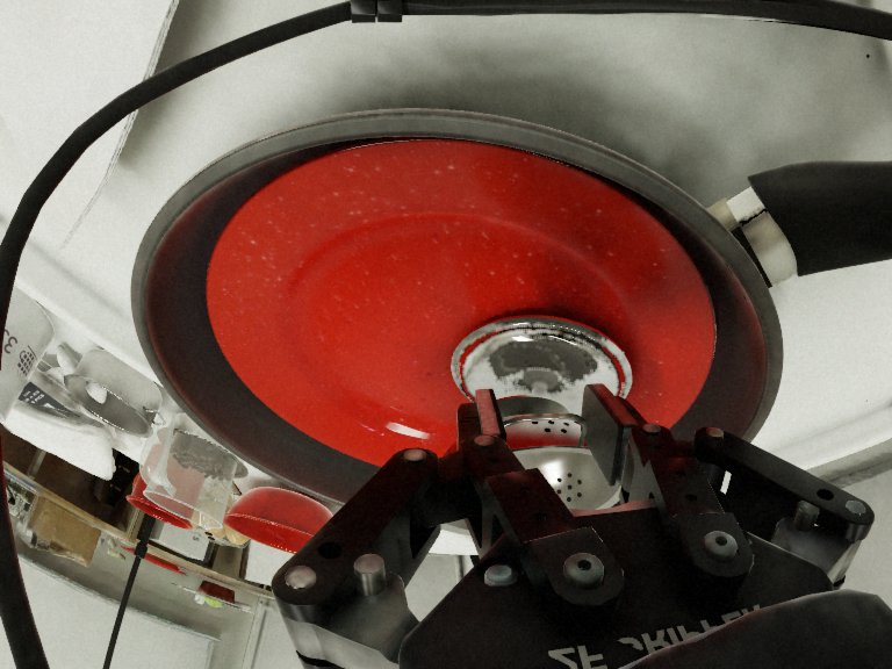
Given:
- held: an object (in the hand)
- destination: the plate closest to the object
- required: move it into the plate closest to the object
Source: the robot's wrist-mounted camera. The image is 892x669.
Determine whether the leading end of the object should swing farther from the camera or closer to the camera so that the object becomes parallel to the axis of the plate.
Closer

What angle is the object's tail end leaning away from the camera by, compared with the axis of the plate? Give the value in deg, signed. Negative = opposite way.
-3.3

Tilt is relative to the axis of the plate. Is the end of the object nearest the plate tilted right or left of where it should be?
left

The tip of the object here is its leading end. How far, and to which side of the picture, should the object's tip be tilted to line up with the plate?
8.9° to the right

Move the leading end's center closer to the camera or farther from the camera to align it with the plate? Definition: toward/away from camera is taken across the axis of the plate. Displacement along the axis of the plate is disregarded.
Closer

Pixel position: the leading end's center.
(515, 428)

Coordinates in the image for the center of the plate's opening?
(450, 382)

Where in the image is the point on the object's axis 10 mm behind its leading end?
(518, 445)

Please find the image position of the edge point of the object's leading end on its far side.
(510, 454)

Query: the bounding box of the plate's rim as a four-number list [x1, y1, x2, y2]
[212, 148, 707, 480]

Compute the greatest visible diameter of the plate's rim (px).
498

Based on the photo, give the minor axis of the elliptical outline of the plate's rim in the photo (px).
325

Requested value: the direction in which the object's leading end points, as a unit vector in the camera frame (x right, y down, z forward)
[-0.02, -0.72, 0.69]

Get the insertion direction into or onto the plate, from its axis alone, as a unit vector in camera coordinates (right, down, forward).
[0.13, -0.76, 0.64]

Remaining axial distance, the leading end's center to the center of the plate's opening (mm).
15 mm

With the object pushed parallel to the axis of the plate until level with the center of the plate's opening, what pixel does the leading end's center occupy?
(517, 403)

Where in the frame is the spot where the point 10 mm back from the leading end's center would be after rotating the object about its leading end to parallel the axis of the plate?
(514, 445)

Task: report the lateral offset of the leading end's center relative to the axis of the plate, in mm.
38

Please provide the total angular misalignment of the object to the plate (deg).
9.5
